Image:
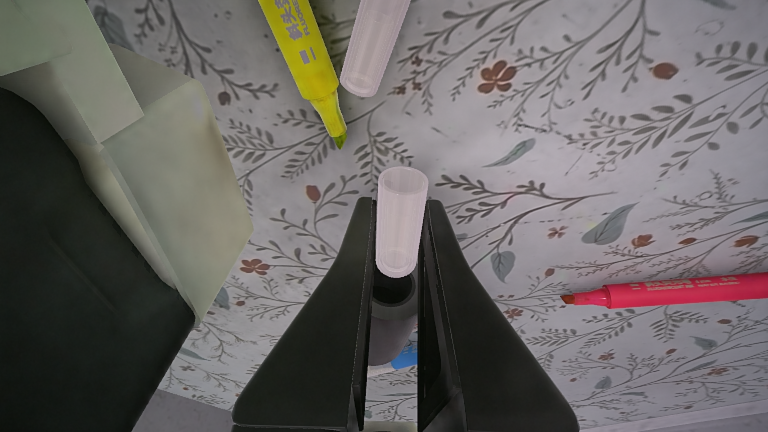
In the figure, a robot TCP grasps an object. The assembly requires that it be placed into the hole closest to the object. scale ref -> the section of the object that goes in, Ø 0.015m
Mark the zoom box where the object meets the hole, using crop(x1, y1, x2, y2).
crop(290, 130, 510, 350)
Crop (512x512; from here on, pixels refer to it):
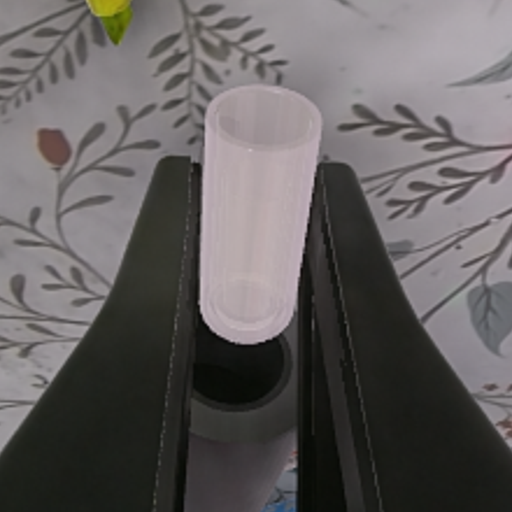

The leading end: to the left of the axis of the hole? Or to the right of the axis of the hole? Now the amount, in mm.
0.1 mm right

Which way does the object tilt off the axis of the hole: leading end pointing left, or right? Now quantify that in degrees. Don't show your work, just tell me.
10 degrees right

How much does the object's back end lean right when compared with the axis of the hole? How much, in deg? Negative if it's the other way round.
-10

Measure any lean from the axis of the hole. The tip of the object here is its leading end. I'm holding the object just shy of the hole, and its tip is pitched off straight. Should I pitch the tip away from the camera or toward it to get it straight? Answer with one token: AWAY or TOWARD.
AWAY

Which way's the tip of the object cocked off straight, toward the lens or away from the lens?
Toward

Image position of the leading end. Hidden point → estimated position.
(246, 308)

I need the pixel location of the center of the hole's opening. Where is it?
(229, 354)

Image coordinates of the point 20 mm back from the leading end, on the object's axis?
(255, 211)

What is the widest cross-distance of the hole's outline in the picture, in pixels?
113

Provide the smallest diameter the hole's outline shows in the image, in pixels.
93

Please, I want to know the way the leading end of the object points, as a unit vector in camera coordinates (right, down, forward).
[-0.04, 0.76, 0.65]

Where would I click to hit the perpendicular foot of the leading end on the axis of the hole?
(245, 309)

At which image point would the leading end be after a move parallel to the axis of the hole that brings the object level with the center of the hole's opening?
(230, 353)

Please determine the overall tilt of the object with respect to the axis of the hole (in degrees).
10
